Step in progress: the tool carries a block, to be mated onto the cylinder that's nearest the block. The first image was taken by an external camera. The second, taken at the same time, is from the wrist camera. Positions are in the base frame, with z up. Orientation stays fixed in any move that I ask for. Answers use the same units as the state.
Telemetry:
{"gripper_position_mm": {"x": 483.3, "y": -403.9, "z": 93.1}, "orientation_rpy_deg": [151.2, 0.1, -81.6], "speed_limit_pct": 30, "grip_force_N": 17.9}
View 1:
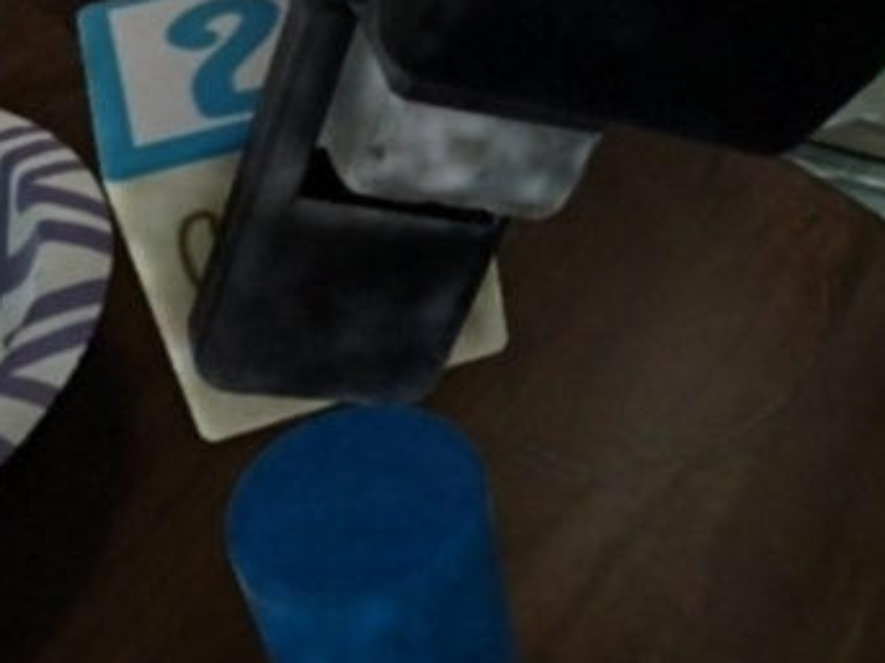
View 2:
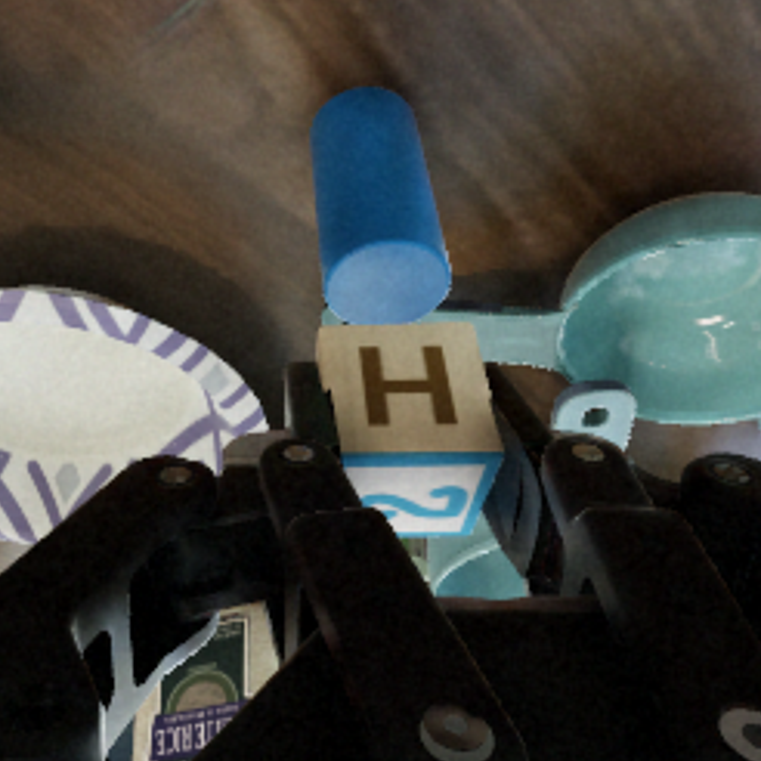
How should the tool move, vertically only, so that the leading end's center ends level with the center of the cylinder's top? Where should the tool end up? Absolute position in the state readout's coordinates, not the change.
{"x": 483.3, "y": -403.9, "z": 67.5}

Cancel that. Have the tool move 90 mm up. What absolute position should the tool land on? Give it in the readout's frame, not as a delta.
{"x": 483.3, "y": -403.9, "z": 183.1}
